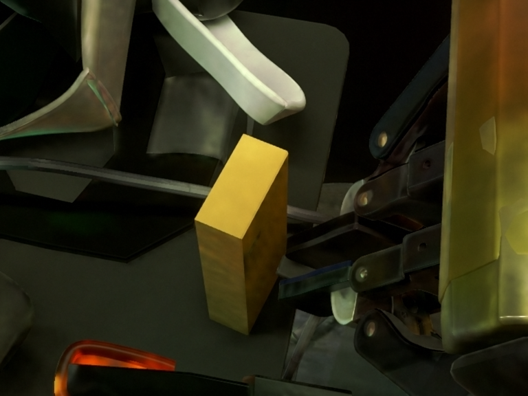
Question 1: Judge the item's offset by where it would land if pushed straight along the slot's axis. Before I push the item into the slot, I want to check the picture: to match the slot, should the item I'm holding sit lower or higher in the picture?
higher
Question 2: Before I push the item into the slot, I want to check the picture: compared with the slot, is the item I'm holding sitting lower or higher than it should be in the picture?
lower
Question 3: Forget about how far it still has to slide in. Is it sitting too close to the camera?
No
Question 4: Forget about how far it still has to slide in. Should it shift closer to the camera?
Yes
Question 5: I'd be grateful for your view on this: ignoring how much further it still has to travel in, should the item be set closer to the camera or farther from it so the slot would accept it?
closer
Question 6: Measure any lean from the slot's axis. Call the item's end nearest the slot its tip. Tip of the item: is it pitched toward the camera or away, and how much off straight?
Toward, 19°
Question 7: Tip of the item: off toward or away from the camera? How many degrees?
Toward, 19°
